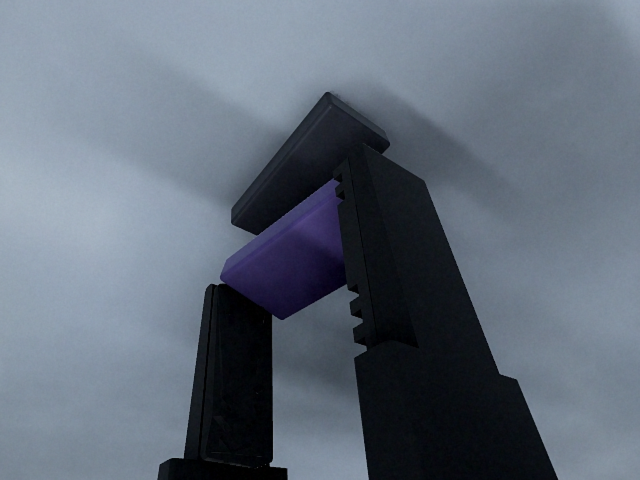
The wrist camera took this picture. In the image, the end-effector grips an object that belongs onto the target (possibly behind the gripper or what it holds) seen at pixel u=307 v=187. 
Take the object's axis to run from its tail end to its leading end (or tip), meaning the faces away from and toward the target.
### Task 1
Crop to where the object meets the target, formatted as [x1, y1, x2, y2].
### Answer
[180, 70, 510, 400]
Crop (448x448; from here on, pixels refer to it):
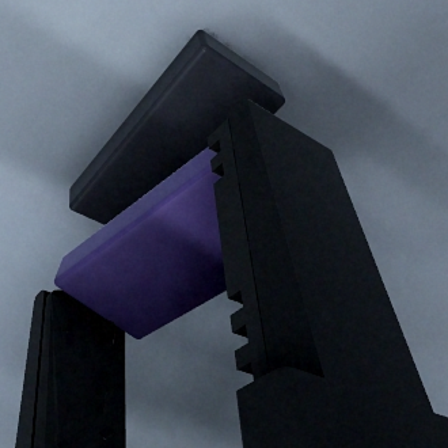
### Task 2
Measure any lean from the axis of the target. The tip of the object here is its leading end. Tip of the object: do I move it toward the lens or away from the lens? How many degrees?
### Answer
Toward the lens, 3°
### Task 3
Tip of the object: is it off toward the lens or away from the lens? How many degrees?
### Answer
Away from the lens, 3°
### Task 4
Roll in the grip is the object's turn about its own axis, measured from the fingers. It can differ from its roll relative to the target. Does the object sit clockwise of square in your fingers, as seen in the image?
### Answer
Yes
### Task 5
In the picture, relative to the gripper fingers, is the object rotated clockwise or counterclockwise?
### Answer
It's rotated clockwise.
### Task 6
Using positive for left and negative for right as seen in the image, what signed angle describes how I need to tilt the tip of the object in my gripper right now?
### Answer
14°
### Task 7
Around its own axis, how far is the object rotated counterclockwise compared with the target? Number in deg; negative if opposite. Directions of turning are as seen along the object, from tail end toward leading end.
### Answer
-6
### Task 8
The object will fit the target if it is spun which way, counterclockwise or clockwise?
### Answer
counterclockwise
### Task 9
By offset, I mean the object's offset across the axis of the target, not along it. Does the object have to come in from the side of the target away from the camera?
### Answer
No
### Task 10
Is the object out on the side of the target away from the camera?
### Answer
No
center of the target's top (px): [172, 159]
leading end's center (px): [186, 230]
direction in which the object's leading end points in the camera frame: [0.12, -0.68, 0.72]
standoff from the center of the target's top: 21.0 mm
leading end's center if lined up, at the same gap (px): [185, 238]
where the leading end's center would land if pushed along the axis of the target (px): [173, 151]
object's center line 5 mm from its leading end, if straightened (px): [190, 253]
